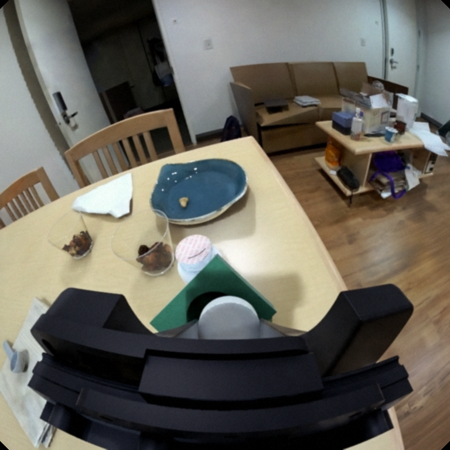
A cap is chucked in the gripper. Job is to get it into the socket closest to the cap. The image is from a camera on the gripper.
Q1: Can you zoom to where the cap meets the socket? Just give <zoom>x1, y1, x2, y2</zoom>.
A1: <zoom>150, 220, 310, 380</zoom>
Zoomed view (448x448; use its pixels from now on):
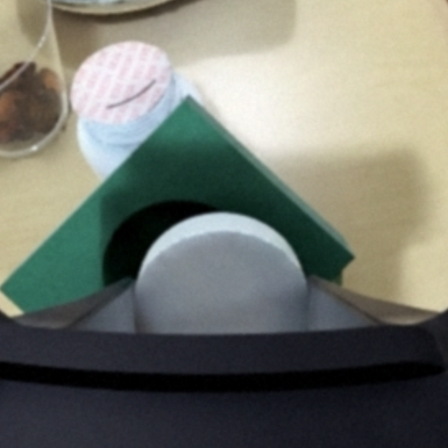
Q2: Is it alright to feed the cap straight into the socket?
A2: No. Tilt the cap's rear end 3.0° away from the viewer, pivoting on its leading end. Move the cap 11.3 mm to the left and 1.5 mm away from the viewer. Then guide it straight in.
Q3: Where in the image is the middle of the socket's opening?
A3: (181, 275)
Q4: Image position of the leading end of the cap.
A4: (220, 290)
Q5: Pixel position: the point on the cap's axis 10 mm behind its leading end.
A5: (221, 303)
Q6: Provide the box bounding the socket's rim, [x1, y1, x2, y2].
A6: [102, 200, 261, 343]
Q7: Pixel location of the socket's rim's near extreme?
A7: (188, 200)
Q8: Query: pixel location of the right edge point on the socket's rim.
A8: (261, 282)
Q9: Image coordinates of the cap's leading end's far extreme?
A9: (213, 360)
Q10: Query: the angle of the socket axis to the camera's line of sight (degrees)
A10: 23.0
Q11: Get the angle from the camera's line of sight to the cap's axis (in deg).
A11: 21.1
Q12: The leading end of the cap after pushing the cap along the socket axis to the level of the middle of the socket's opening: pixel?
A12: (221, 274)
